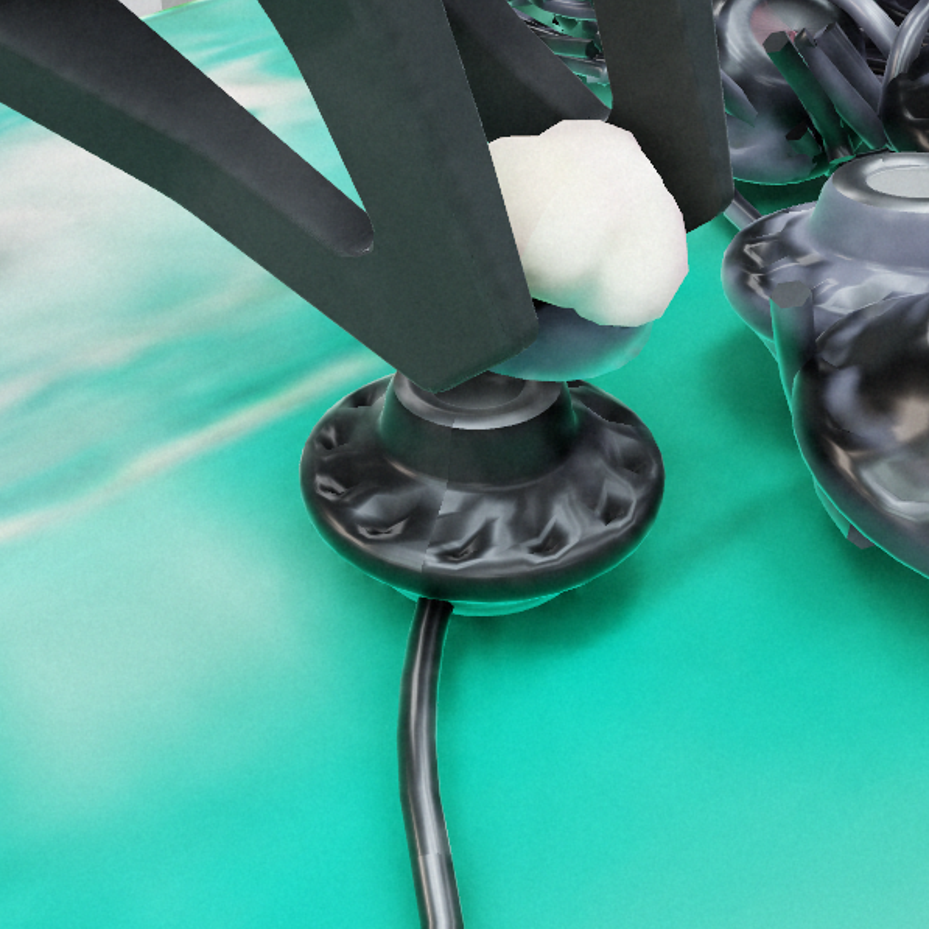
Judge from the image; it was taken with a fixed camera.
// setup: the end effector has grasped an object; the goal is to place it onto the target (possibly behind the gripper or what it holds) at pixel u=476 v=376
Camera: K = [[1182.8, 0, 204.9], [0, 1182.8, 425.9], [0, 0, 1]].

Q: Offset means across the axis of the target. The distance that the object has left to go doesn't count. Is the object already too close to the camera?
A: No

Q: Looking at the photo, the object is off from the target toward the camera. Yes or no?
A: No

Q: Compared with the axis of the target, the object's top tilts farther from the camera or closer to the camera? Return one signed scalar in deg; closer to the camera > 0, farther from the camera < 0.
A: 6

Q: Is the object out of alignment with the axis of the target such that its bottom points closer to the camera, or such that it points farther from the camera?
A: Farther

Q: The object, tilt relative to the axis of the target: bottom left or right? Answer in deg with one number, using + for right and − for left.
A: -9

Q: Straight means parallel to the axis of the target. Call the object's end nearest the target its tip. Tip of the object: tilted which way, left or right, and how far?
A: 9° to the left

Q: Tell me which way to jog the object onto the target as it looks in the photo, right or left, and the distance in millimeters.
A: Left, 5.2 millimeters

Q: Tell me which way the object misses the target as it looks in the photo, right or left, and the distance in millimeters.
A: Right, 5.2 millimeters

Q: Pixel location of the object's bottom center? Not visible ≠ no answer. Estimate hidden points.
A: x=528, y=304

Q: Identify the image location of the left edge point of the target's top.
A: x=390, y=375

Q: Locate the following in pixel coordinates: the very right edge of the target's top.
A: x=565, y=377

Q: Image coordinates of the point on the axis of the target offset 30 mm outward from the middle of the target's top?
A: x=477, y=111

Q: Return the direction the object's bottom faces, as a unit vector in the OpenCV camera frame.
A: [-0.01, 0.74, 0.68]

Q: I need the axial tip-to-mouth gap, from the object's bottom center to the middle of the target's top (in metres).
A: 0.0082 m

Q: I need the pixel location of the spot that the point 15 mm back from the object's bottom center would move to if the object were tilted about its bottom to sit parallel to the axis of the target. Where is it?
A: x=532, y=171

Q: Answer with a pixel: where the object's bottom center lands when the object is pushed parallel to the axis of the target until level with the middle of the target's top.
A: x=525, y=369
